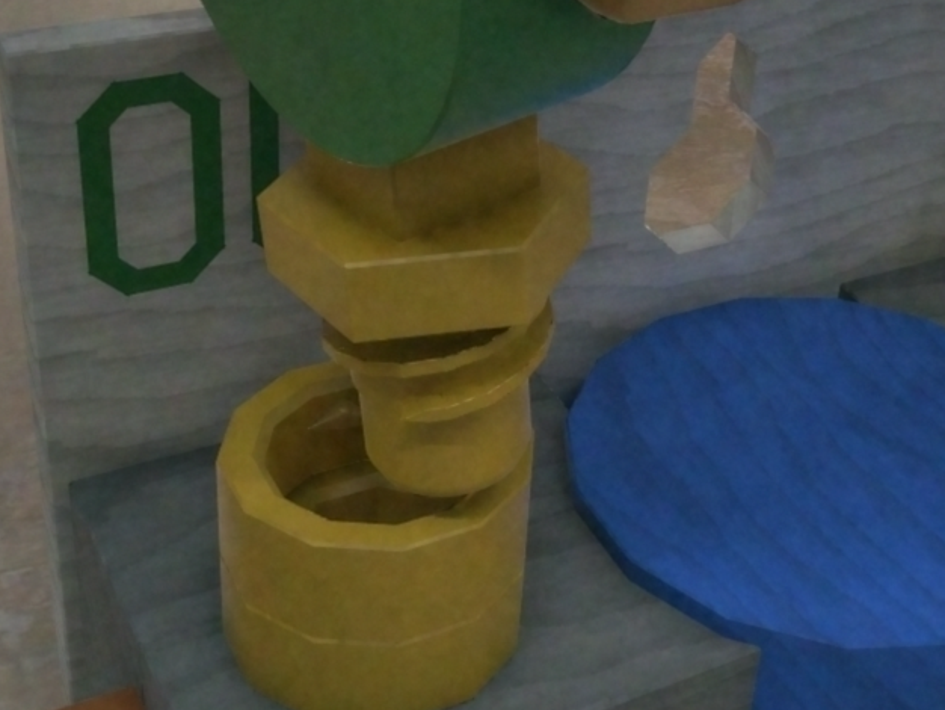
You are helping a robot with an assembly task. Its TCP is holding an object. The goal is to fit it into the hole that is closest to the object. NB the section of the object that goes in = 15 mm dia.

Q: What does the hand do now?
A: Tilt the object's back end 6 degrees to the right, pivoting on its bottom. Shift the object 7 mm to the left and 6 mm further from the camera. Then guide it straight in.
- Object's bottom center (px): [450, 451]
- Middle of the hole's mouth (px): [380, 443]
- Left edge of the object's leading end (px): [370, 457]
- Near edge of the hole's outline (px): [375, 521]
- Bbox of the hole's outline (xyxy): [261, 374, 495, 519]
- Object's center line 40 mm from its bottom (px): [414, 62]
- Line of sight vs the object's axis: 51 degrees
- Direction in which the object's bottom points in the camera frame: [-0.02, 0.86, 0.52]
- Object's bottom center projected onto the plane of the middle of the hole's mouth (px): [449, 484]
